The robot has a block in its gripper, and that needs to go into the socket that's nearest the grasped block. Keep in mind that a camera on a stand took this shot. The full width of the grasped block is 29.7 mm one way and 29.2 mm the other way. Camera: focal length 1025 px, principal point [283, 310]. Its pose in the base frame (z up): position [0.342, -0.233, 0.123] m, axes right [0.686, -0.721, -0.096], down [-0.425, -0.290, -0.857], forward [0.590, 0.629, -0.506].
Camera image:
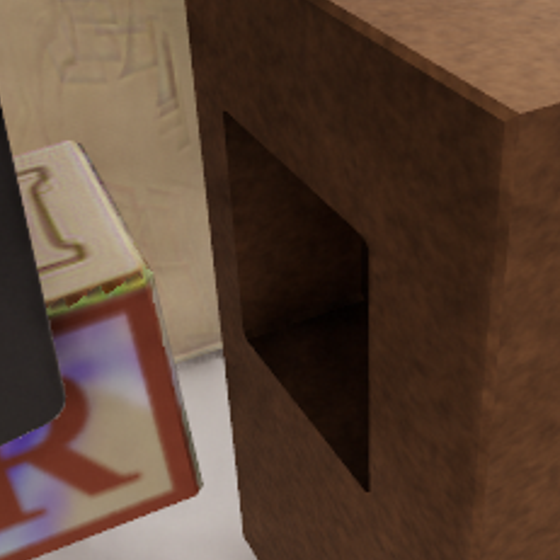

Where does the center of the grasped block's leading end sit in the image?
[142, 311]

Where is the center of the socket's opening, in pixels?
[294, 297]

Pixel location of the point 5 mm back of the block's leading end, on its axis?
[97, 326]

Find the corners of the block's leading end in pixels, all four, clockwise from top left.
[78, 134], [155, 271], [208, 496], [133, 339]

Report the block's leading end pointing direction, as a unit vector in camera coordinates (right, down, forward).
[0.92, -0.32, 0.23]

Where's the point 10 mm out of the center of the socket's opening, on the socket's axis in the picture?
[210, 325]

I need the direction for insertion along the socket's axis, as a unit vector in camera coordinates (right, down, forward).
[0.90, -0.30, 0.33]

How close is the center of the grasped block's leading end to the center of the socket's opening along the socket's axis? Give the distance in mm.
16.2 mm

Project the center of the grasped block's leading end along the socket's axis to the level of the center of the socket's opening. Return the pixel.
[278, 268]

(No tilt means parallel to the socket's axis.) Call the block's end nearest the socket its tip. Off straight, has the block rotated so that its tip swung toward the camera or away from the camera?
Toward the camera

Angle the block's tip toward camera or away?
away

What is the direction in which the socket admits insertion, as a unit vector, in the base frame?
[0.94, -0.35, 0.00]

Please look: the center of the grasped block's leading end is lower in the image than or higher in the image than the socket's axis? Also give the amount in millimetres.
Higher, 3.6 mm

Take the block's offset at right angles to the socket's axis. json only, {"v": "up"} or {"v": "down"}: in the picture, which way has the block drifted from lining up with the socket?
{"v": "up"}

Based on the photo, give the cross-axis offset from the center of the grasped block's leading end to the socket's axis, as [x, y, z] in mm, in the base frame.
[-1.3, -3.4, -2.0]

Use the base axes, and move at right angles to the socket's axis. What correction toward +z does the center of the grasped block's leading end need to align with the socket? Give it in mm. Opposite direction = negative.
-2.0

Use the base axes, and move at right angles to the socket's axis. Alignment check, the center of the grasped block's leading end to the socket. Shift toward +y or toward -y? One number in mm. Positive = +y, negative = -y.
-3.4

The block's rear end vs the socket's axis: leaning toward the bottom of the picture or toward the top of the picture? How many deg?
Down, 1 degree

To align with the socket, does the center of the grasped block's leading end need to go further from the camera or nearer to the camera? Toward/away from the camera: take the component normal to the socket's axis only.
Nearer

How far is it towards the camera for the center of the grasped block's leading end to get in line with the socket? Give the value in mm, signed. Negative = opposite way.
+2.1
